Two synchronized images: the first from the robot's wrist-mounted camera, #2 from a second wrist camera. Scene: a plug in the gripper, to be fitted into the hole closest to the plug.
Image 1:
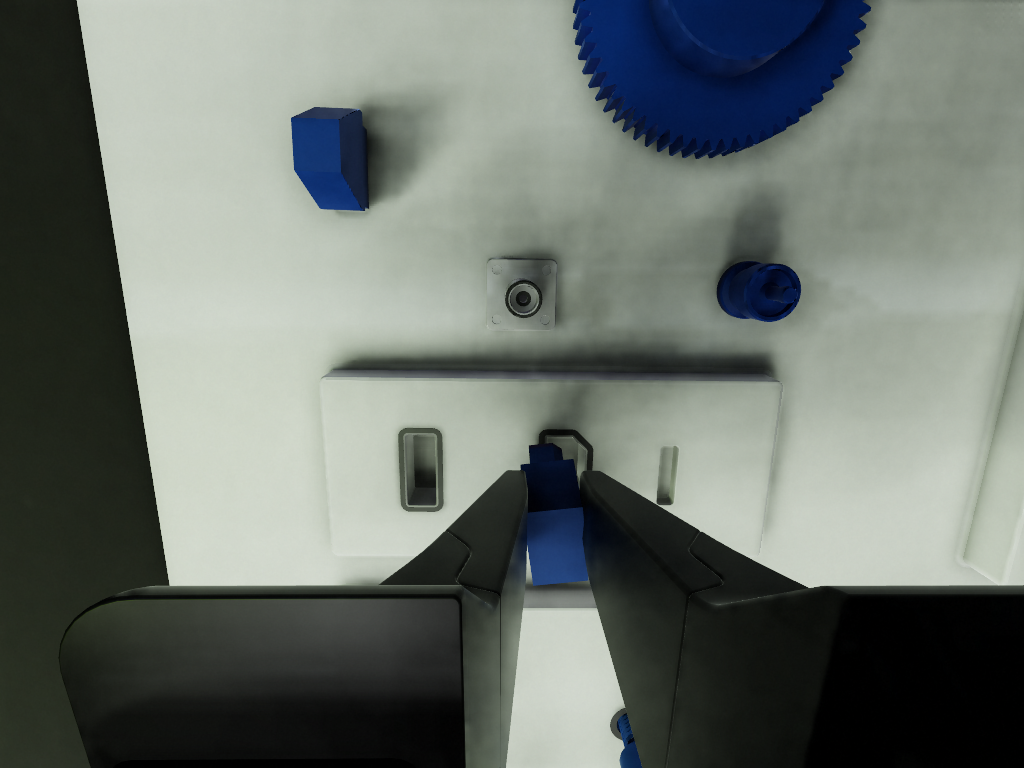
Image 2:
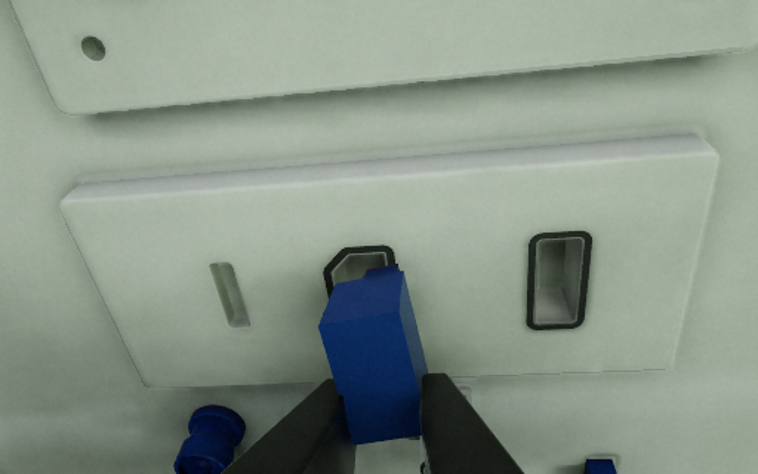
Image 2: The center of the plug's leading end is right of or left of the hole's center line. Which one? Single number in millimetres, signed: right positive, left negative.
4.6
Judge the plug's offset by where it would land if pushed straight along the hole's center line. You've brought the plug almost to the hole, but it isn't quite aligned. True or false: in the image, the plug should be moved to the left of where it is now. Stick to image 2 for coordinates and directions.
True
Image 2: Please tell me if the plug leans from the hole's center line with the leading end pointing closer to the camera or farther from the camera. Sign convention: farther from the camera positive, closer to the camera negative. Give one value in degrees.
15
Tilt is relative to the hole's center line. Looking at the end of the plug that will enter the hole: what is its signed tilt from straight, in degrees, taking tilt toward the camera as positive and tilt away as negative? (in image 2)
-15°
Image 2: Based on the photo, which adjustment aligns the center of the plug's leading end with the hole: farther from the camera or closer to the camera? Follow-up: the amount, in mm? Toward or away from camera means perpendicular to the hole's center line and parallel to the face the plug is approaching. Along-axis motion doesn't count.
closer, 0.2 mm
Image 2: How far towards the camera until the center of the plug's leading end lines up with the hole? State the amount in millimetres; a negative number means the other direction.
0.2
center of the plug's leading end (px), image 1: x=547, y=470
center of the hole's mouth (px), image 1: x=564, y=470
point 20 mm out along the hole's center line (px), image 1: x=574, y=506
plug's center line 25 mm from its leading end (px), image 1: x=556, y=544
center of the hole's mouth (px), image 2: x=364, y=295
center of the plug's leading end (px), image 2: x=387, y=306
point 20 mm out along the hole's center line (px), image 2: x=355, y=370
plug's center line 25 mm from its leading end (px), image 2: x=375, y=376
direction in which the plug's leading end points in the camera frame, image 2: [0.08, -0.30, 0.95]
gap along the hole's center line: 2.6 mm
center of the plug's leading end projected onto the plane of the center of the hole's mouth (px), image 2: x=388, y=298
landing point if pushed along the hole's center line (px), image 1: x=546, y=466
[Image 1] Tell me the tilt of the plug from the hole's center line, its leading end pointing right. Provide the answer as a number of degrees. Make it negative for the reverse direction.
4
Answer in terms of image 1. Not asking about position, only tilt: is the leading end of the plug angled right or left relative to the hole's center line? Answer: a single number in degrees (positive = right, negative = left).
4
